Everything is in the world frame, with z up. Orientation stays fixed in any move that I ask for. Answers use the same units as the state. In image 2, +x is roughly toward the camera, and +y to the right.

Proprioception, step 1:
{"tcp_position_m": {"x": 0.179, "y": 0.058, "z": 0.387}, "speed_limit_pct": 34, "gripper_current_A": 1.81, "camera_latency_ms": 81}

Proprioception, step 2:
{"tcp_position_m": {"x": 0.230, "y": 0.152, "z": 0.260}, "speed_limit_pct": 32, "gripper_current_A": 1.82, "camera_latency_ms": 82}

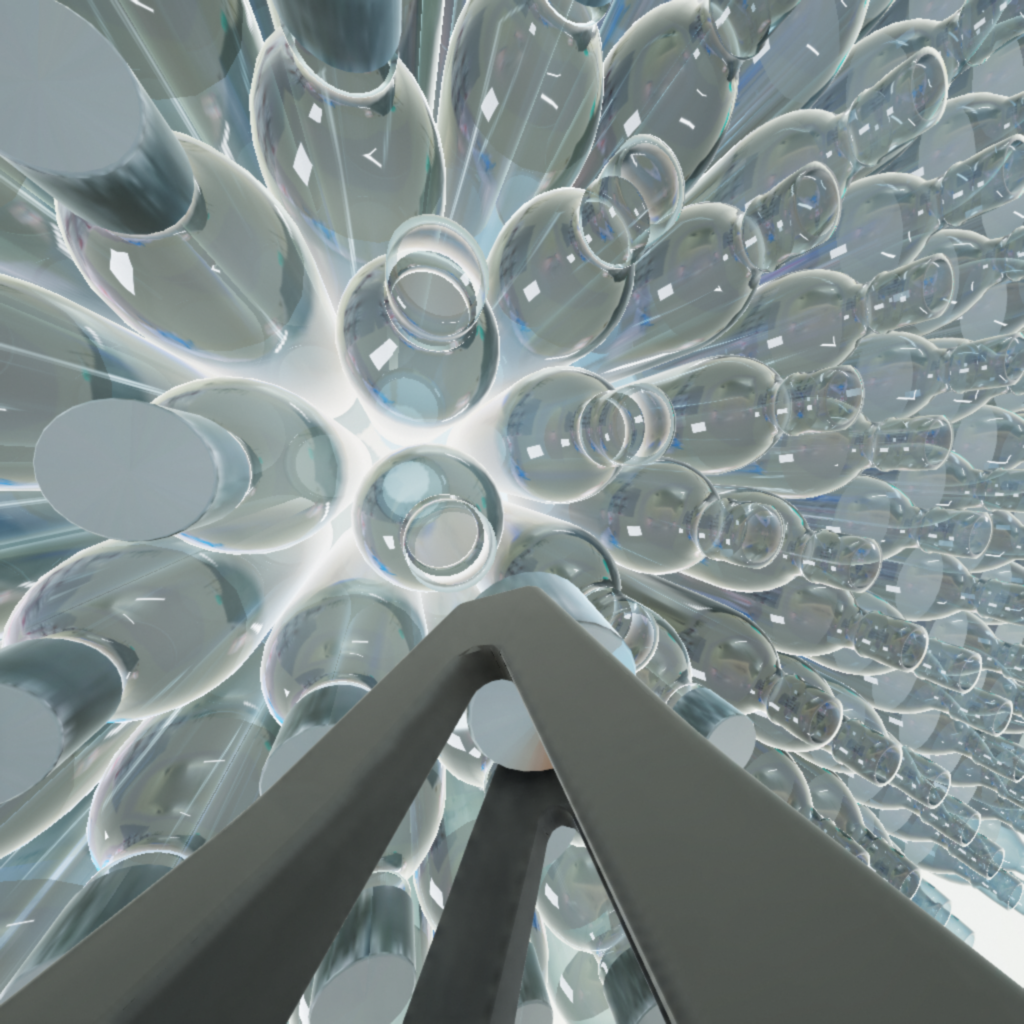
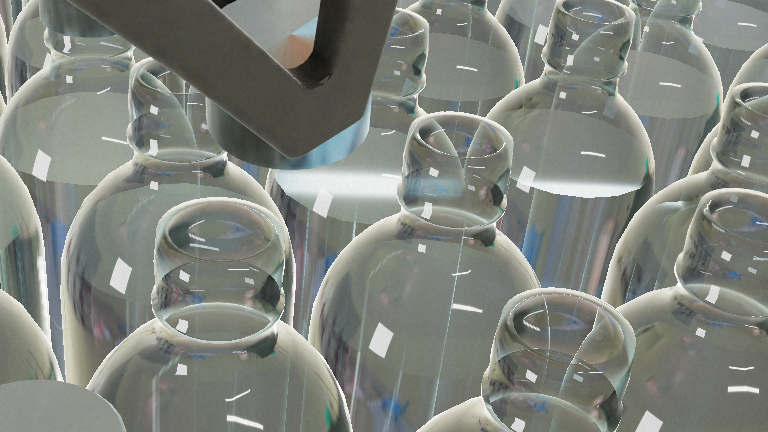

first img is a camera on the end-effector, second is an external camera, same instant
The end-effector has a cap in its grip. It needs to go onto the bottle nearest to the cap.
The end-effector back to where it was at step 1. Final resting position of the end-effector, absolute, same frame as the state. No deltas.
{"x": 0.179, "y": 0.058, "z": 0.387}

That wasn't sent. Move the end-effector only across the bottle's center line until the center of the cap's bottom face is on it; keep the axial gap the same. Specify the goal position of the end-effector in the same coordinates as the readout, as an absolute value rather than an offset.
{"x": 0.221, "y": 0.140, "z": 0.260}

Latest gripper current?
1.82 A
